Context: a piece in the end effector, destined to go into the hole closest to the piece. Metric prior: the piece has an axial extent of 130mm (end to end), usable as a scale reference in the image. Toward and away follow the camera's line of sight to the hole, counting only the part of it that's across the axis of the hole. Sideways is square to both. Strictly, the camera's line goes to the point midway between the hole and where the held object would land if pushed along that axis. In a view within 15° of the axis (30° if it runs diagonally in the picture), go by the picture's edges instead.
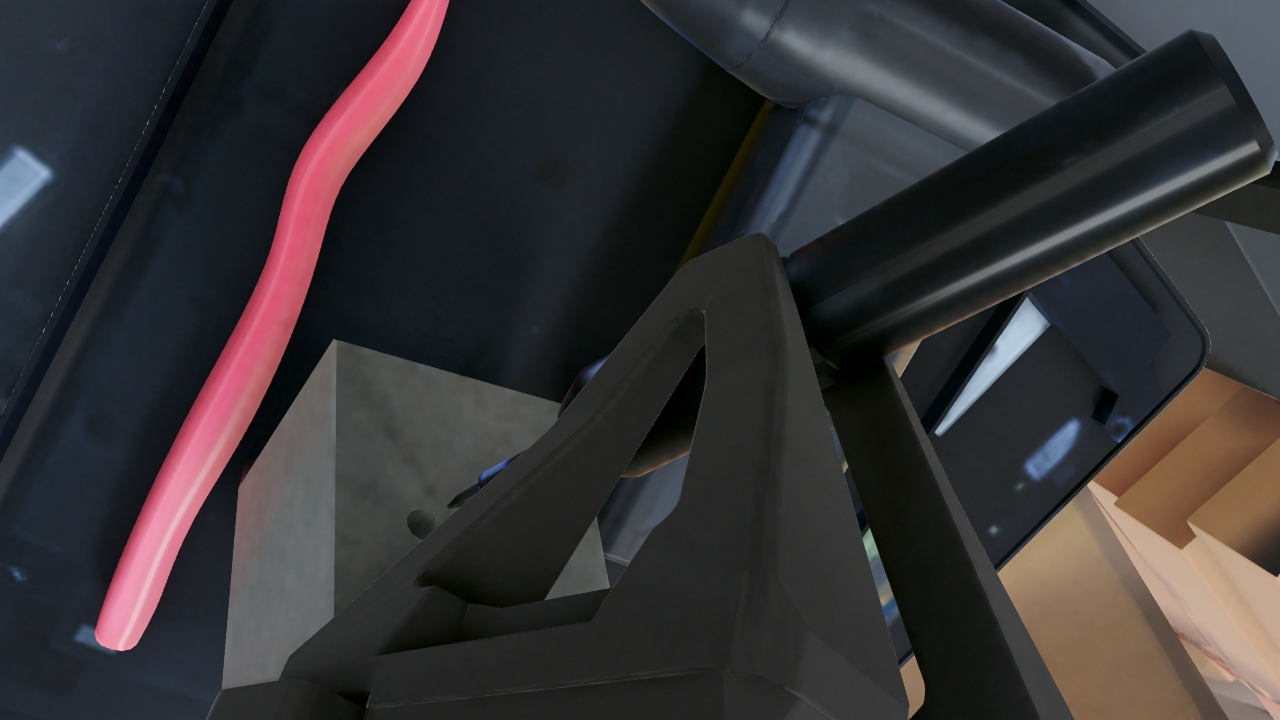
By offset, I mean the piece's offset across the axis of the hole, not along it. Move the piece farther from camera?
No
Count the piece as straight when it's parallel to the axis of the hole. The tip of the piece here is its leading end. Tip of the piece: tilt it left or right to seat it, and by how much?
Right by 16.3°
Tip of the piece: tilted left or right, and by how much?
Left by 16.3°
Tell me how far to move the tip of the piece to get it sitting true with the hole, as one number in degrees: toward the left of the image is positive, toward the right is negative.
-16.3°
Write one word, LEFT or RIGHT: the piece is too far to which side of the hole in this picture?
RIGHT
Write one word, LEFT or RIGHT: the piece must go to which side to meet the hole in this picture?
LEFT
